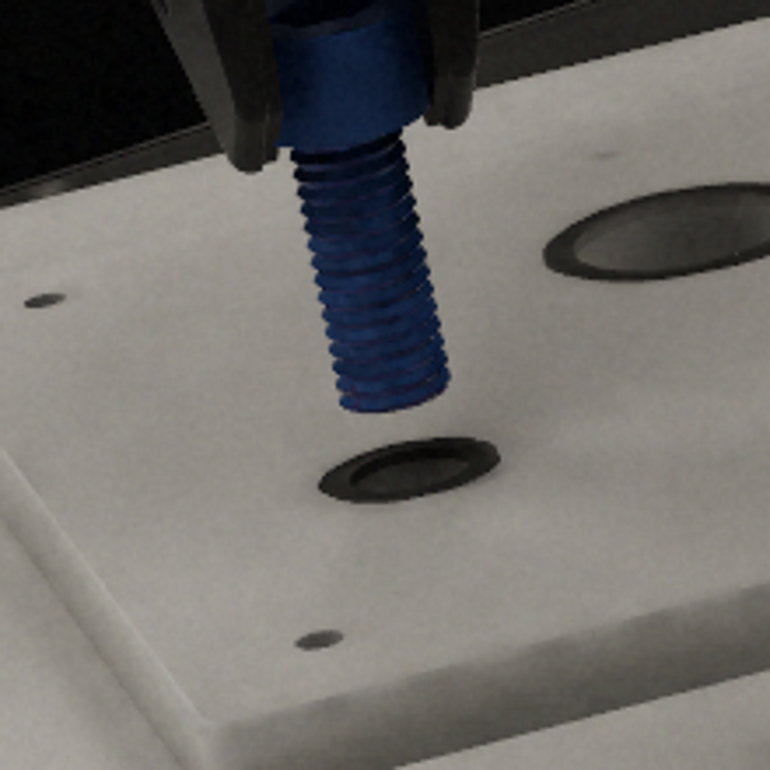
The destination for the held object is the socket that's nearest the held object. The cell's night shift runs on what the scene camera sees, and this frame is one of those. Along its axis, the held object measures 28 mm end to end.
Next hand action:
Shift the held object 2 mm away from the camera. Then guide it straight in.
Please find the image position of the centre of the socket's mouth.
[410, 469]
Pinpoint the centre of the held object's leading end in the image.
[395, 394]
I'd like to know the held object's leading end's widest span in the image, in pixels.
115
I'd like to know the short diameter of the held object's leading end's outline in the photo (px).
38
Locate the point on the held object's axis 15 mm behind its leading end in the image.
[362, 193]
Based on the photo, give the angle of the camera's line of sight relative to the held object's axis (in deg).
71
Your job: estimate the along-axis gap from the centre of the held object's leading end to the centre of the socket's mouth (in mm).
6
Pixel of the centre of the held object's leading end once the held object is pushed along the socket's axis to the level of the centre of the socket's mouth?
[411, 477]
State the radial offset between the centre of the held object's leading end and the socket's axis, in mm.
2
